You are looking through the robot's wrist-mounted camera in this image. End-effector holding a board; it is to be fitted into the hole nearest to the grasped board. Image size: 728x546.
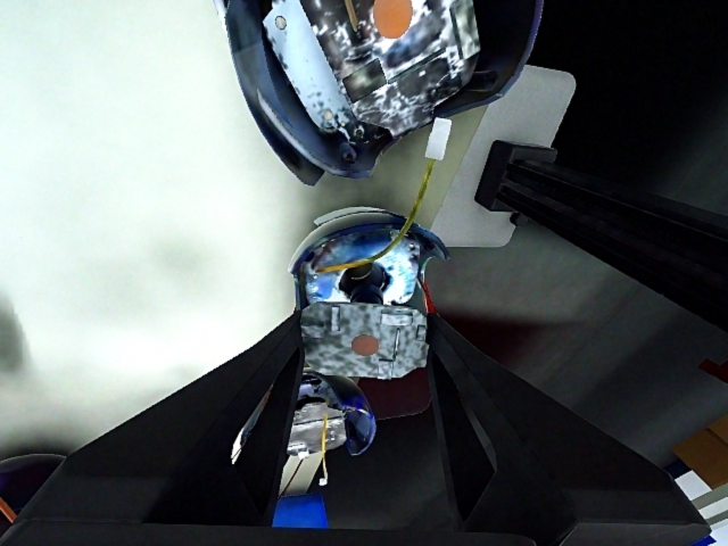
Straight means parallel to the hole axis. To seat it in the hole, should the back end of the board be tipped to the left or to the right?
right
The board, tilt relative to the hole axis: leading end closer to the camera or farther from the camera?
farther
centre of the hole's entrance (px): [362, 281]
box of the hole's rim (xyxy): [340, 262, 384, 299]
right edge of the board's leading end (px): [383, 293]
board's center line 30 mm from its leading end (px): [365, 339]
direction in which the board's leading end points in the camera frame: [0.03, -0.50, 0.86]
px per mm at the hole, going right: 1.9
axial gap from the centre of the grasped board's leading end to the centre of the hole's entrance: 10.7 mm
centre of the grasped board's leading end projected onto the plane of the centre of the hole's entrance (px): [363, 284]
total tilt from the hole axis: 13°
